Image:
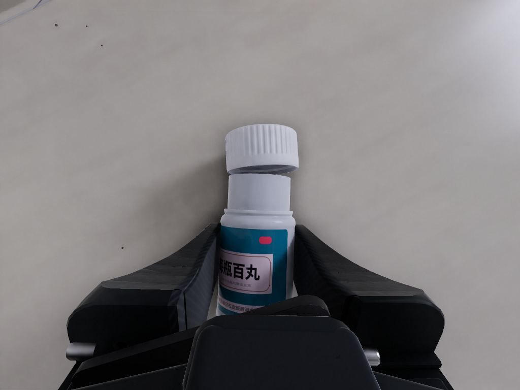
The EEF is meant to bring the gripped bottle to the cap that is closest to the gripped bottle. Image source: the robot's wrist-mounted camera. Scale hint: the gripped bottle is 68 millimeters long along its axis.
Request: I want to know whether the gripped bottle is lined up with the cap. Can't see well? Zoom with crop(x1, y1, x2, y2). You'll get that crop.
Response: crop(170, 130, 370, 330)
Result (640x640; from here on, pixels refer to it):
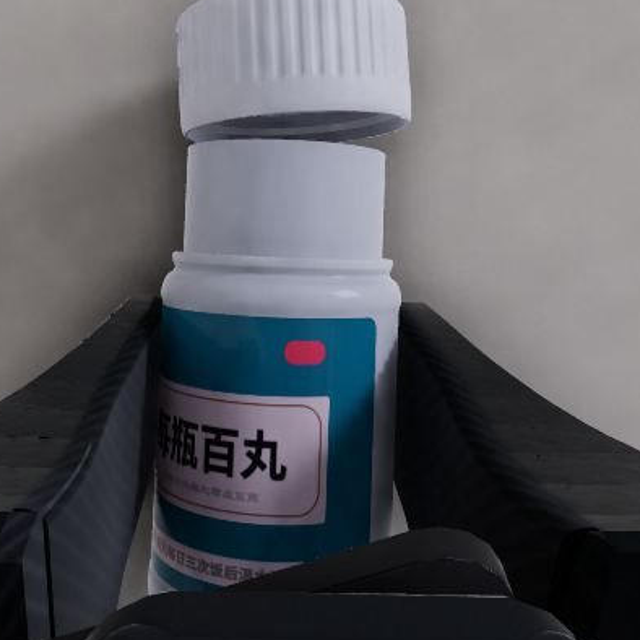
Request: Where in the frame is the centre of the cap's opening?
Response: (296, 130)
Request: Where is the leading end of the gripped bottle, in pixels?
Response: (286, 152)
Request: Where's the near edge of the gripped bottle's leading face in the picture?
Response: (285, 139)
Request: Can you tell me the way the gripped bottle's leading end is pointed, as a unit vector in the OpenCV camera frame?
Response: [0.04, -1.00, 0.04]
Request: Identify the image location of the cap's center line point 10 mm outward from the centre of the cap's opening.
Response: (300, 195)
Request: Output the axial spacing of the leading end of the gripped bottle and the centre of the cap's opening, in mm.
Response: 3.3
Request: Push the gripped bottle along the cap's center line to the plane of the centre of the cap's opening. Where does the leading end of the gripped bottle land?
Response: (285, 131)
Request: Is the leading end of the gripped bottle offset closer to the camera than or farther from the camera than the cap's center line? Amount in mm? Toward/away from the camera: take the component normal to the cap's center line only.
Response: 0.1 mm farther
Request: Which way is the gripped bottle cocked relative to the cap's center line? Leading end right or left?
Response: Right
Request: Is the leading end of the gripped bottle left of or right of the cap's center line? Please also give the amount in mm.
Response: 1.7 mm left
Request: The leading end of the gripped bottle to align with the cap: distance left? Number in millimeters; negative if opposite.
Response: -1.7
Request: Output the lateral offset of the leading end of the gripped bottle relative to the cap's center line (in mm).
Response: 1.7
